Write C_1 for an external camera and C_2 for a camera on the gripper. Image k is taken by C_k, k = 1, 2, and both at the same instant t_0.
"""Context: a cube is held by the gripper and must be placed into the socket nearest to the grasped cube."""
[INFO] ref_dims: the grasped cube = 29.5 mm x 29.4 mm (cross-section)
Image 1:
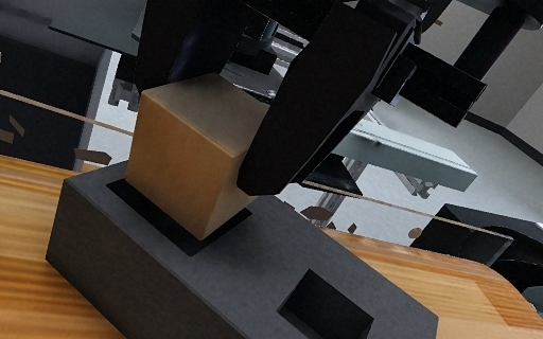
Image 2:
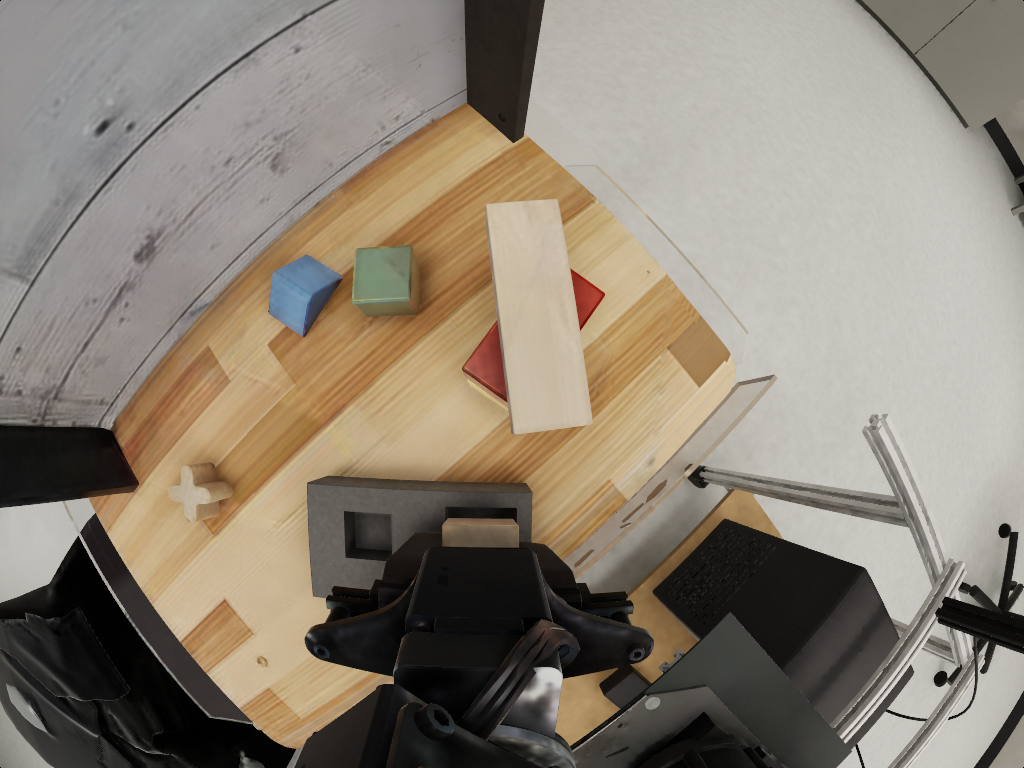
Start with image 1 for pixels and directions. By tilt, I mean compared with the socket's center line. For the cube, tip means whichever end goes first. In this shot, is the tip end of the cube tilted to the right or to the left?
It's tilted to the right.
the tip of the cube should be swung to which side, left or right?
left
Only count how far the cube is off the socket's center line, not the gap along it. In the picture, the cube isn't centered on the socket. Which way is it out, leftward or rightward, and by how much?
Rightward, 1.5 mm
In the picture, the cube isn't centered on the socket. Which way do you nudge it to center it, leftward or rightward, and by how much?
Leftward, 1.5 mm
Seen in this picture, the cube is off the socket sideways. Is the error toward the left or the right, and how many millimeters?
Toward the right, 1.5 mm
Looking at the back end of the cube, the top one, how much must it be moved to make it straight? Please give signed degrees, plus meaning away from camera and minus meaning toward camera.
+6.6°
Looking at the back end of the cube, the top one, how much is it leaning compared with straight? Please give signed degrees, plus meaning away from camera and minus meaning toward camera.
-6.6°
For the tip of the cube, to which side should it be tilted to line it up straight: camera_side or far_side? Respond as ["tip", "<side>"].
["tip", "camera_side"]
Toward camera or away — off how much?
2.7 mm away from the camera.
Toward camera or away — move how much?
2.7 mm toward the camera.
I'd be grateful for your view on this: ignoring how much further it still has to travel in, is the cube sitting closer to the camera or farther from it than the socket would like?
farther
